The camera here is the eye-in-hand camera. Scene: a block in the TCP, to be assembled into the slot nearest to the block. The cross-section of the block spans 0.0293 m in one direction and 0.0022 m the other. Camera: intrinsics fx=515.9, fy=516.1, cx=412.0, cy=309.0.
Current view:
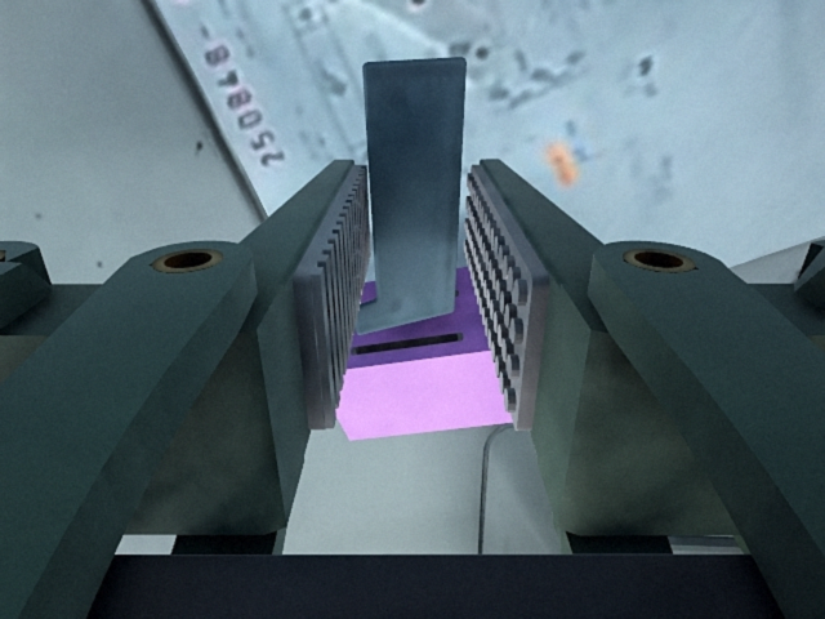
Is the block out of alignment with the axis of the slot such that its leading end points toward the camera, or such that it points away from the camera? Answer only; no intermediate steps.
toward
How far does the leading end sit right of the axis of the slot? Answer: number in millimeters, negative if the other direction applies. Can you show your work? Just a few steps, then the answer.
Leading end at (406, 323), slot at (406, 344)
Gap along the axis ≈ 10.7 mm
Pushed straight in, it lands at (413, 347)
Its miss has a component of 6.1 px right
Scale that way ≈ 3.48 px/mm
Offset = 6.1 / 3.48 = 1.8 mm
Final answer: 1.8
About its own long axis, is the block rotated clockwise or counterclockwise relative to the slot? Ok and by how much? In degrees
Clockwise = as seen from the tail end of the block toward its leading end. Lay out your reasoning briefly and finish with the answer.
Across its leading end, its midline runs from (356, 334) to (452, 312)
Matched to the slot, that would run from (354, 321) to (458, 324)
So it's rolled about 25° counterclockwise
Final answer: 25 degrees counterclockwise
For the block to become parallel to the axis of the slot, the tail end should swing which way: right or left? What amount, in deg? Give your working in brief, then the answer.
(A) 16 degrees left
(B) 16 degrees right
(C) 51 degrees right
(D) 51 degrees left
Leading end at (406, 323)
50 mm back along its center line: (412, 134)
If it were straight, that would be at (356, 160)
The difference has a component of 63.6 px right
At about 4.74 px/mm, that's 63.6 / 4.74 = 13.4 mm
Its tail end leans asin(13.4 / 50) = 16° that way, so its leading end points left
Final answer: A
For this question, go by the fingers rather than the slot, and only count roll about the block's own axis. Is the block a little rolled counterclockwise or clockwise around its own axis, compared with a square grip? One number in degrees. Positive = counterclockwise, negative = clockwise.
24
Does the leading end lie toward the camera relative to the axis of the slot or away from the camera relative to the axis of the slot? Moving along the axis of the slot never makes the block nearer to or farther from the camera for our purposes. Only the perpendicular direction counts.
toward
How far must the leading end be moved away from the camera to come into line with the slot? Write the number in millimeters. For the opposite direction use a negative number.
2.3
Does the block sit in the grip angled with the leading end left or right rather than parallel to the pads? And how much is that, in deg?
2 degrees left
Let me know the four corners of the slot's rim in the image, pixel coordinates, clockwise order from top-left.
(356, 346), (457, 333), (458, 340), (355, 354)
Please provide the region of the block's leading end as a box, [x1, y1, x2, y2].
[355, 310, 454, 336]
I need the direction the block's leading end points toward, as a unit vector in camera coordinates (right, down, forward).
[-0.03, 0.84, 0.55]
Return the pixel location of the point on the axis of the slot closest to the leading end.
(398, 319)
